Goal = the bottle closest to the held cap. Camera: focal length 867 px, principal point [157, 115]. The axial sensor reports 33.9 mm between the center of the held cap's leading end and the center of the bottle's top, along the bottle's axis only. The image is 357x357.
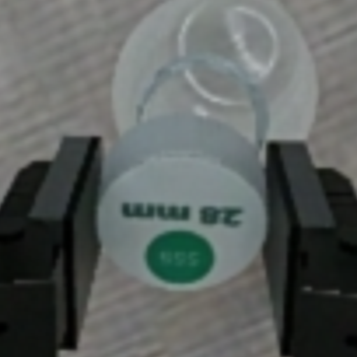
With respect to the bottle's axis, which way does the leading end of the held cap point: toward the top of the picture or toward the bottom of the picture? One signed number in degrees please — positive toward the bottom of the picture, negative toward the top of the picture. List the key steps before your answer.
Leading end at [182, 183]
10 mm back along its center line: [181, 215]
If it were straight, that would be at [177, 194]
The difference has a component of 21.7 px toward the bottom of the picture
At about 5.55 px/mm, that's 21.7 / 5.55 = 3.9 mm
Its rear end leans asin(3.9 / 10) = 23° that way, so its leading end points toward the top of the picture
Answer: -23
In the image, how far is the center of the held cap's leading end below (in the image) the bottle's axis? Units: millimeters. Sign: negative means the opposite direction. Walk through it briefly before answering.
Leading end at [182, 183], bottle at [197, 131]
Gap along the axis ≈ 33.9 mm
Pushed straight on, it lands at [196, 152]
Its miss has a component of 21.4 px toward the bottom of the picture
Scale that way ≈ 4.39 px/mm
Offset = 21.4 / 4.39 = 4.9 mm
Answer: 4.9
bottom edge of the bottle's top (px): [196, 188]
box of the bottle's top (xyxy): [139, 73, 255, 187]
